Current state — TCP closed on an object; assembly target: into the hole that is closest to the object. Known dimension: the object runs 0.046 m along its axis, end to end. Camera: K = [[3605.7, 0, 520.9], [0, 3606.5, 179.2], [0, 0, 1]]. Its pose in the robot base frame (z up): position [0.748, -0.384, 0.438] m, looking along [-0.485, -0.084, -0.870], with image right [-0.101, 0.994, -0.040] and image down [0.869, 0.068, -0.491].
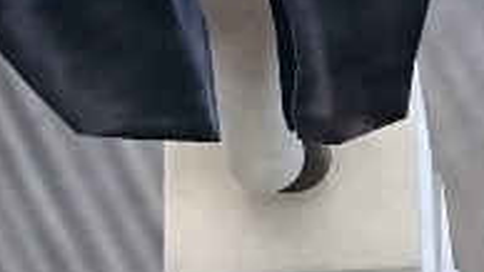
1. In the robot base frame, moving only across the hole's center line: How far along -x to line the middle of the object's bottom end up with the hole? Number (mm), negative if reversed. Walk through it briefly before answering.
Move right ≈ 2.7 mm, along [-0.30, 0.95, 0.00]
Move to the far side ≈ 2.2 mm, along [-0.95, -0.30, 0.00]
x: 2.7 × -0.3 + 2.2 × -0.95 = -2.9 mm
So: 2.9
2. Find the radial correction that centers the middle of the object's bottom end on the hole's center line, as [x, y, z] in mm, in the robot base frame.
[-2.9, 2.0, 0.0]
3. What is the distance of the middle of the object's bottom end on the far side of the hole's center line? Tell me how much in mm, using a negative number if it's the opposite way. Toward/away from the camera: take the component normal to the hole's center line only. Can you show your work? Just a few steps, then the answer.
Bottom at [265, 160], hole at [289, 156]
Gap along the axis ≈ 4.0 mm
Pushed straight in, it lands at [269, 178]
Its miss has a component of 16.7 px to the near side
Scale that way ≈ 7.61 px/mm
Offset = 16.7 / 7.61 = 2.2 mm
So: -2.2
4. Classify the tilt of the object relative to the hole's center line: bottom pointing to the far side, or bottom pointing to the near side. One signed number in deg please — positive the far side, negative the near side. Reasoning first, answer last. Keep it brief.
Bottom at [265, 160]
30 mm back along its center line: [244, 32]
If it were straight, that would be at [236, 19]
The difference has a component of 14.5 px to the near side
At about 8.04 px/mm, that's 14.5 / 8.04 = 1.8 mm
Its back end leans asin(1.8 / 30) = 3° that way, so its bottom points to the far side
So: 3
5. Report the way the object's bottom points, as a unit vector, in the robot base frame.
[-0.05, -0.03, -1.00]
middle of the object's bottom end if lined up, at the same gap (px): [286, 139]
